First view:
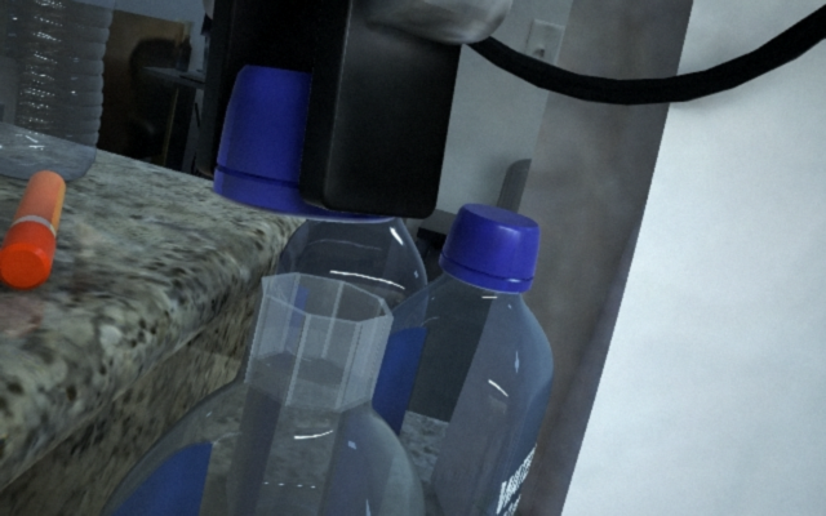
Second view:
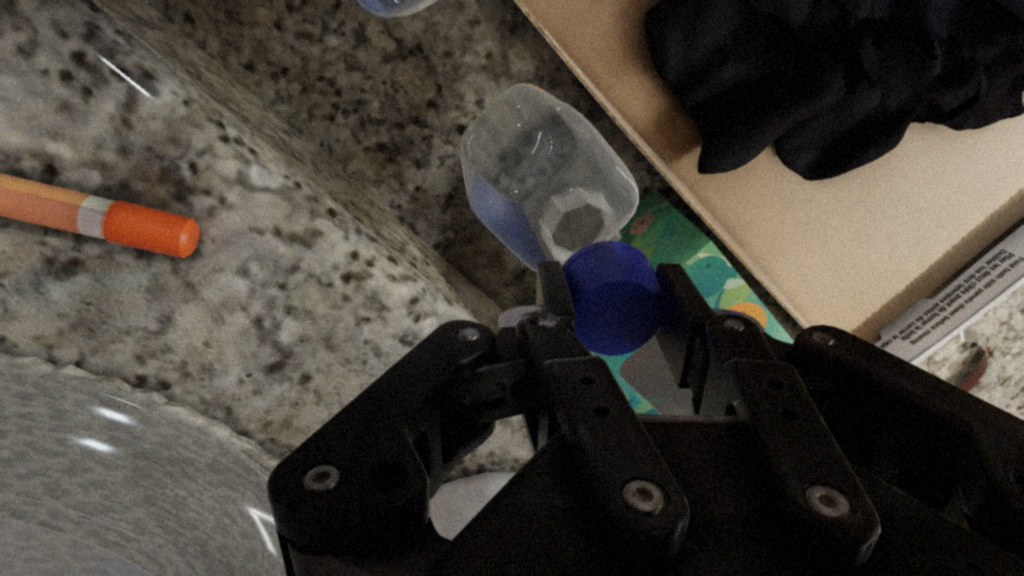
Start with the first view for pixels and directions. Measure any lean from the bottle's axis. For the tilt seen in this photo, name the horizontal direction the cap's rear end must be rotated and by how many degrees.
Right, 6°
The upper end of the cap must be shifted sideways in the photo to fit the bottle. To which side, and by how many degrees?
Right, 6°
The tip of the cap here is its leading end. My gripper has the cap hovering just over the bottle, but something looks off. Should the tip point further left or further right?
Further left.
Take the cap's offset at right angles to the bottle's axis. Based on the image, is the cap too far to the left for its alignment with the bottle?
Yes
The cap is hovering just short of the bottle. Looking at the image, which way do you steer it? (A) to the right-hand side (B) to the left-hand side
A
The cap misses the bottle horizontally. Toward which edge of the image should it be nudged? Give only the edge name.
right
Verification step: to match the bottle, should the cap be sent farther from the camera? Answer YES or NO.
YES
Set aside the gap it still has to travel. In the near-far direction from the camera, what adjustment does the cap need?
Move it farther from the camera.
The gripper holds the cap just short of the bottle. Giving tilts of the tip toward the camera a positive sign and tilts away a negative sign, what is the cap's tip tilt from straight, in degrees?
+3°
